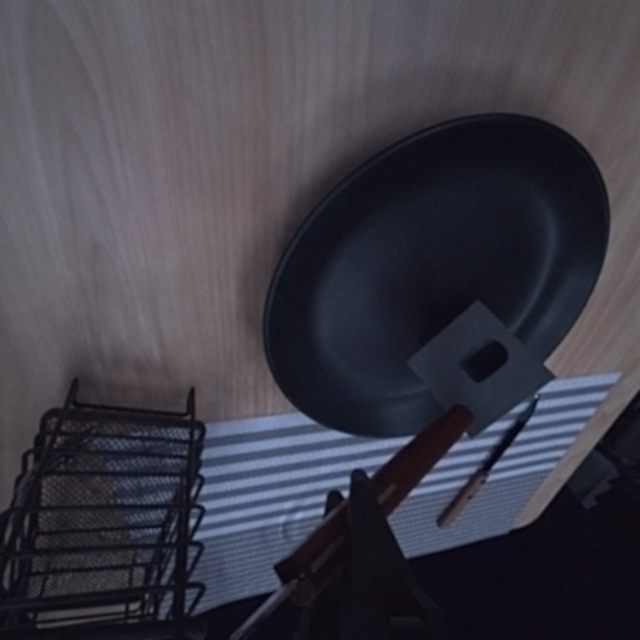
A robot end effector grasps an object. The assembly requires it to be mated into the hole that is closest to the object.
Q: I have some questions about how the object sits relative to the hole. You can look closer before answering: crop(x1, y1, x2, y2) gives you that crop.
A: crop(370, 320, 600, 550)
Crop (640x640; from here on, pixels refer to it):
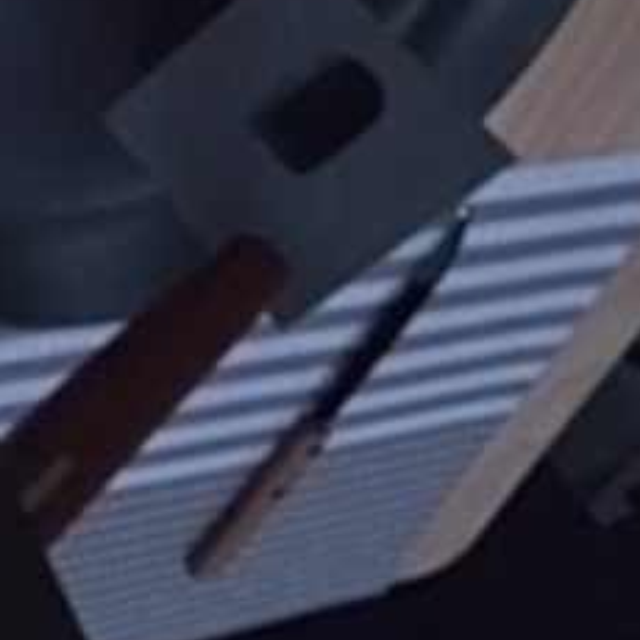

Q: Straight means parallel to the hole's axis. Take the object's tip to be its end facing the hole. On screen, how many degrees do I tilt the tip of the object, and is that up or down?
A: 16°, down

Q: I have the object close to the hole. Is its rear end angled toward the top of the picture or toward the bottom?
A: Bottom

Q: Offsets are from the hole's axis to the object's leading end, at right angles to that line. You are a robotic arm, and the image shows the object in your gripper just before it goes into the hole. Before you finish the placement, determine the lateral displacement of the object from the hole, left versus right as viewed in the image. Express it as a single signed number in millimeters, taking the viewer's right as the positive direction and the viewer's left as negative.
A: -10.6 mm

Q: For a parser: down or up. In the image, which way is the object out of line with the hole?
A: down

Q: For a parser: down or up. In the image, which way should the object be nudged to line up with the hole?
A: up

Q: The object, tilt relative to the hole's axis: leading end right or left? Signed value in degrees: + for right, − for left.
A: 15

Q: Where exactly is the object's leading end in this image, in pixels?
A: (242, 273)

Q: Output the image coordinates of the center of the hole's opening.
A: (317, 109)

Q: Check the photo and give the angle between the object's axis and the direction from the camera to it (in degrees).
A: 35

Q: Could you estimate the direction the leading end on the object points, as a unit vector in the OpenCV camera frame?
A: [0.66, -0.21, 0.72]

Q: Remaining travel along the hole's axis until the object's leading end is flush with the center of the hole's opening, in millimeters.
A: Can't tell exactly when looking along the axis: roughly 6 to 26 mm. A look from the side would help.

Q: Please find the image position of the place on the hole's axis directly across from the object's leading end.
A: (311, 110)

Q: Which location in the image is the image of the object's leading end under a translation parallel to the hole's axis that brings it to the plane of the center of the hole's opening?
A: (251, 264)

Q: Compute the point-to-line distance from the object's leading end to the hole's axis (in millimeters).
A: 27.1
